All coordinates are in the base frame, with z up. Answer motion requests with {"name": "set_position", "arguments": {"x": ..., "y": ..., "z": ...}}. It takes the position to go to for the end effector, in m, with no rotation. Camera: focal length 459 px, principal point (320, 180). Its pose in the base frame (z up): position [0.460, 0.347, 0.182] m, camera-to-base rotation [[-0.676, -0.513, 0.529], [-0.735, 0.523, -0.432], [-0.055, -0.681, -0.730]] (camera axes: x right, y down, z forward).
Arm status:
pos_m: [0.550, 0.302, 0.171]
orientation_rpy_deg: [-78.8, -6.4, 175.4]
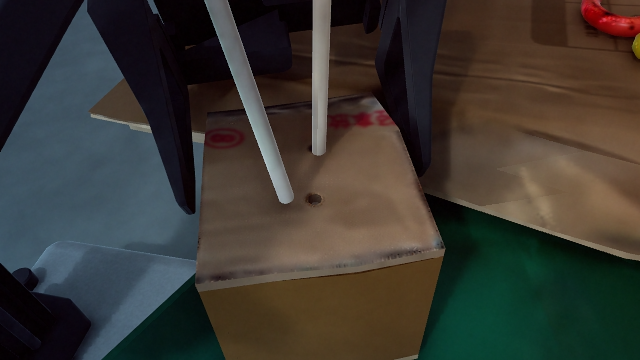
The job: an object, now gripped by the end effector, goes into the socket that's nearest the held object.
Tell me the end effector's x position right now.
0.550

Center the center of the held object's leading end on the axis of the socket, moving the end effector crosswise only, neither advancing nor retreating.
{"name": "set_position", "arguments": {"x": 0.546, "y": 0.294, "z": 0.171}}
